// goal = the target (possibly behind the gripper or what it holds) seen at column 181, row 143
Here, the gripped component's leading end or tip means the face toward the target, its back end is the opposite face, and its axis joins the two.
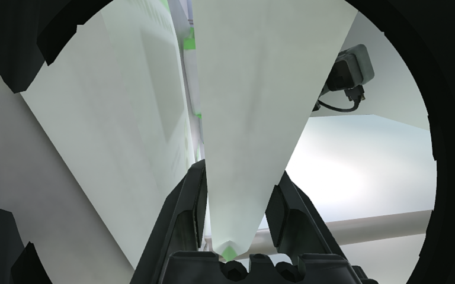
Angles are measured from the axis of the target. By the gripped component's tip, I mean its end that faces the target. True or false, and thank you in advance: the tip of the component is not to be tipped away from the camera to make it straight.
True
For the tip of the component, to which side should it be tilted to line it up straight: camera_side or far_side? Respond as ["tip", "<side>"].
["tip", "camera_side"]
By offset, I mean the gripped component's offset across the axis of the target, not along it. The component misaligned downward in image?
No
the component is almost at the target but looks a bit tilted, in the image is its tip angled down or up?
its tip is angled up.
